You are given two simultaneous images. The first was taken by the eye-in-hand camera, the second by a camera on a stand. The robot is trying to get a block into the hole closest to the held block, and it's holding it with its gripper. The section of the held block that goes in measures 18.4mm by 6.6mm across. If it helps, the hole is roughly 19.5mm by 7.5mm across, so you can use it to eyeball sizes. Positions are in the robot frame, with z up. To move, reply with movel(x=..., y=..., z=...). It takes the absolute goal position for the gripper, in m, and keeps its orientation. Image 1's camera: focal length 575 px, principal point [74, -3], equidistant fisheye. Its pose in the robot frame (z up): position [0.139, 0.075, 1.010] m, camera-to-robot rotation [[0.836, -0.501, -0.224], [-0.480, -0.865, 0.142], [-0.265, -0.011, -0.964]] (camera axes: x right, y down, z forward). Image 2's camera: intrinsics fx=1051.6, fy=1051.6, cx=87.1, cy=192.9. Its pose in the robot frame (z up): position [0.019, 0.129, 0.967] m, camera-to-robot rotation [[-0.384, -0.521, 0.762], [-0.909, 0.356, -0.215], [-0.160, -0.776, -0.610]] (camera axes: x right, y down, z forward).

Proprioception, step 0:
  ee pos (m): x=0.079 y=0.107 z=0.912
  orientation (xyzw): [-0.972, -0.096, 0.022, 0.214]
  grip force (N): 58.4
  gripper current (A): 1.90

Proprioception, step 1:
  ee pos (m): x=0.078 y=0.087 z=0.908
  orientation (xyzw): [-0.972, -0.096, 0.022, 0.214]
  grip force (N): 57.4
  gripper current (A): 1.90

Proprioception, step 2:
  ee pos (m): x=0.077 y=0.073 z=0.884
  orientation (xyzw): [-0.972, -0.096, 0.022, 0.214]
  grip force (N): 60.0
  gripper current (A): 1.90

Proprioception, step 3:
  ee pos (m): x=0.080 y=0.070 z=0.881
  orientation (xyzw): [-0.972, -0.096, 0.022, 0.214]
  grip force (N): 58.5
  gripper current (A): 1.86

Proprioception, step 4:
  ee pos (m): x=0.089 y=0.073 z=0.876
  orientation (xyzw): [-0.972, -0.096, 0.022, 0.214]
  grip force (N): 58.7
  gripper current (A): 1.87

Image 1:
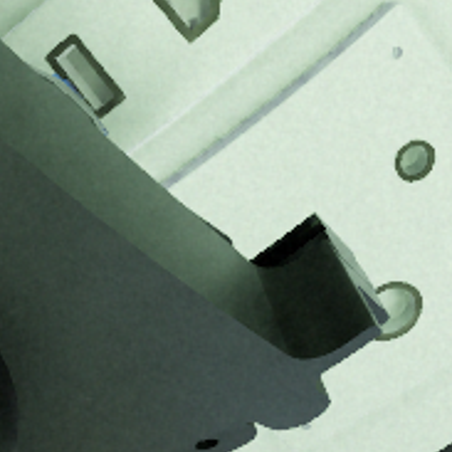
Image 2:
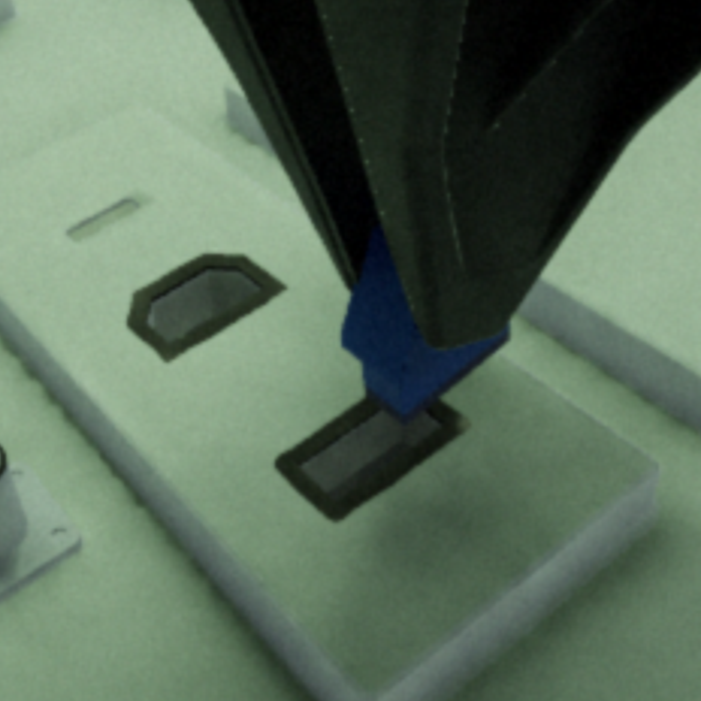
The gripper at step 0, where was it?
x=0.079 y=0.107 z=0.912

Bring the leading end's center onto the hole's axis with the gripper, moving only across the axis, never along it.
movel(x=0.091, y=0.081, z=0.876)

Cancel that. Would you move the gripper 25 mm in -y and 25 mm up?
movel(x=0.089, y=0.048, z=0.901)
